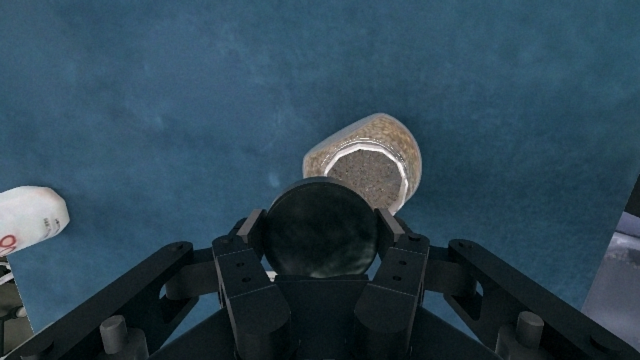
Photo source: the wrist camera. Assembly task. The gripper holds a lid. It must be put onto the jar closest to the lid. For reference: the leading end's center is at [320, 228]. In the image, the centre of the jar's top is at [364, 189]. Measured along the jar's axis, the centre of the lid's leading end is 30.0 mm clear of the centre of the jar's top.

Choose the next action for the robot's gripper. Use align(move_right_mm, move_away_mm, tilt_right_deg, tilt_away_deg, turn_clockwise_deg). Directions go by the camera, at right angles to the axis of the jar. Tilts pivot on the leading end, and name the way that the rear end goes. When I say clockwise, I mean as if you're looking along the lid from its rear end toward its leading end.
align(26.4, -14.7, -6, 4, 0)
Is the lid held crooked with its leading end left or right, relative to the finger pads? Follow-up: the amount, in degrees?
0°
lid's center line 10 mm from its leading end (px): [320, 236]
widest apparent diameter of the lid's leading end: 108 px
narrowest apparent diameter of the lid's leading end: 100 px
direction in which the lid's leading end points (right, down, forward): [-0.01, -0.23, 0.97]
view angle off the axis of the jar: 20°
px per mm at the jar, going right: 1.5
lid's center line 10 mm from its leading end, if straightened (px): [318, 237]
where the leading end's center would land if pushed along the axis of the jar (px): [324, 208]
